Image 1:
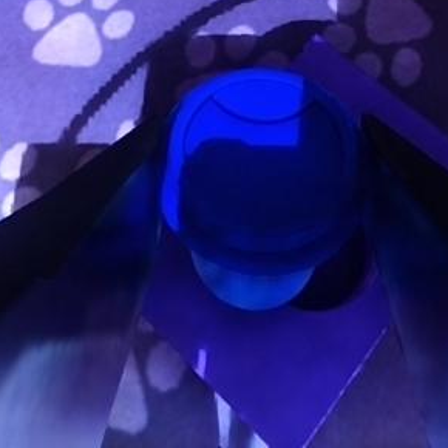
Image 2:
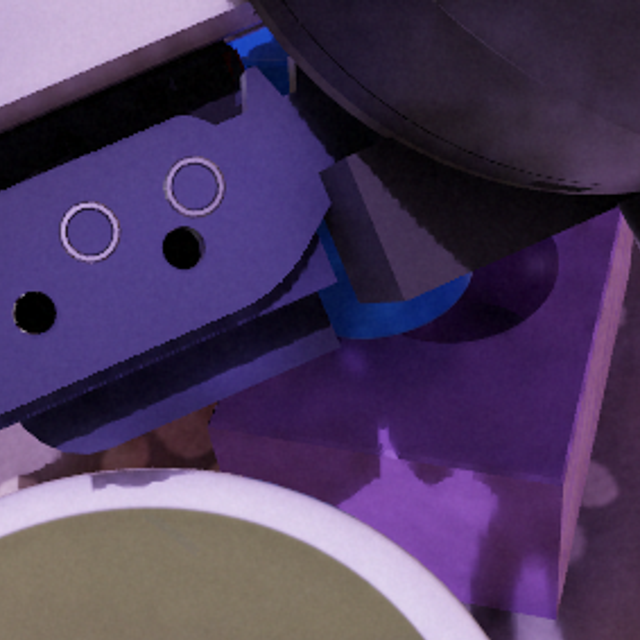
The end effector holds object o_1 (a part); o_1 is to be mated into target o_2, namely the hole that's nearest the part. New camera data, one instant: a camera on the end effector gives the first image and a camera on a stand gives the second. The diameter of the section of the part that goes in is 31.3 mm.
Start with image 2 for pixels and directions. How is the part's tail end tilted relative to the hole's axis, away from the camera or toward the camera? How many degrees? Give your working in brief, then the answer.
If it were straight, the part would be seen about 43° from end-on
It's seen about 58° from end-on
Its tail end leans 58 - 43 = 15° away from the camera, so its leading end points toward the camera
Final answer: 15 degrees away
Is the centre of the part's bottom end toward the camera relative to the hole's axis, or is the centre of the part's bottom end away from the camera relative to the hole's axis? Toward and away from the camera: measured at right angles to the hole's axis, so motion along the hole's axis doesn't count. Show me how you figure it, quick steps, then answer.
Leading end at [383, 290], hole at [452, 264]
Gap along the axis ≈ 5.2 mm
Pushed straight in, it lands at [386, 313]
Its miss has a component of 42.6 px toward the camera
Scale that way ≈ 4.69 px/mm
Offset = 42.6 / 4.69 = 9.1 mm
Final answer: toward
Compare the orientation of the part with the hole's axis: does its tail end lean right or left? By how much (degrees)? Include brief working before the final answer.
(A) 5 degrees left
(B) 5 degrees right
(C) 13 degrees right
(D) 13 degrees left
Leading end at [383, 290]
10 mm back along its center line: [371, 234]
If it were straight, that would be at [378, 244]
The difference has a component of 6.1 px left
At about 6.83 px/mm, that's 6.1 / 6.83 = 0.9 mm
Its tail end leans asin(0.9 / 10) = 5° that way, so its leading end points right
Final answer: A
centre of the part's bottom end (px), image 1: [253, 245]
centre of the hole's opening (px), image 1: [312, 230]
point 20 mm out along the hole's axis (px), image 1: [322, 217]
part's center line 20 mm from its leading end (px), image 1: [257, 206]
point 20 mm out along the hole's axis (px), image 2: [447, 169]
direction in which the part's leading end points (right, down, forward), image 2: [0.25, 0.76, 0.60]
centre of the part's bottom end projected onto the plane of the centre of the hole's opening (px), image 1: [253, 248]
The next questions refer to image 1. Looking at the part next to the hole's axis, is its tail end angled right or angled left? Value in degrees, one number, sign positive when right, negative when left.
1
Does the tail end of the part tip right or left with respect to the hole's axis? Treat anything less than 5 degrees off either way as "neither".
neither
